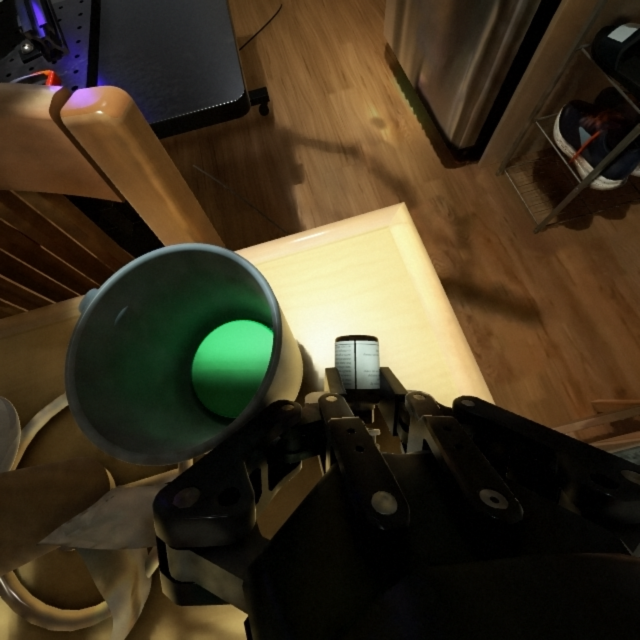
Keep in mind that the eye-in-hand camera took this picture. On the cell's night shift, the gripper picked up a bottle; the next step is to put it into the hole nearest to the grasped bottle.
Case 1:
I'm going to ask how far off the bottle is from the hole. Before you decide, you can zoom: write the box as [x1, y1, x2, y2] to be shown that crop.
[330, 330, 460, 460]
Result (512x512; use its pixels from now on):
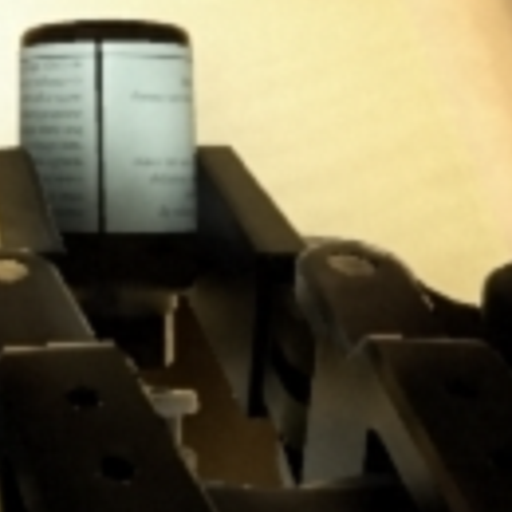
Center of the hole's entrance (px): [110, 390]
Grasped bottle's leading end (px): [109, 359]
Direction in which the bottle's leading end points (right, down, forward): [0.00, 0.98, -0.18]
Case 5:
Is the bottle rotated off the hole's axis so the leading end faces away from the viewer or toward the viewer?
Away
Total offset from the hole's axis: 7 mm
